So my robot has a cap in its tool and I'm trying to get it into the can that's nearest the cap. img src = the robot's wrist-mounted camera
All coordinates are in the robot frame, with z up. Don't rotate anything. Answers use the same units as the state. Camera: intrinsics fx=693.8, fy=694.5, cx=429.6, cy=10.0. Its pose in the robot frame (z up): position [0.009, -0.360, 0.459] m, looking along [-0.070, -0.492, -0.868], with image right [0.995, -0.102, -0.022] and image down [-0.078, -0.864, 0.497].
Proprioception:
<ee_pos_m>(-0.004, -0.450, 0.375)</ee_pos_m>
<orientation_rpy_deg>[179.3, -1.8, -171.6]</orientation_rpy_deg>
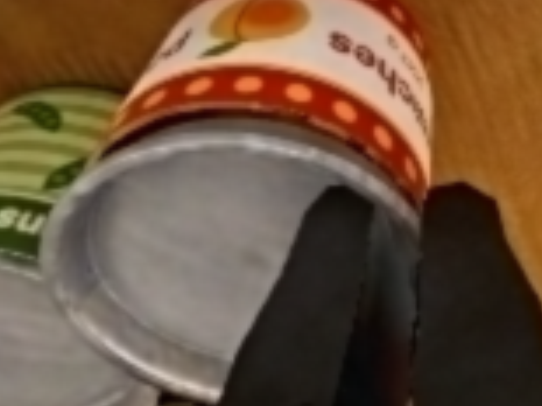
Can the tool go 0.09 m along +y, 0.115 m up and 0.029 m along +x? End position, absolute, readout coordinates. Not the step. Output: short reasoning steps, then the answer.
Now at (-0.004, -0.450, 0.375)
Move by (0.029, 0.090, 0.115)
x: -0.004 + 0.029 = 0.025
y: -0.450 + 0.090 = -0.360
z: 0.375 + 0.115 = 0.490
Answer: (0.025, -0.360, 0.490)
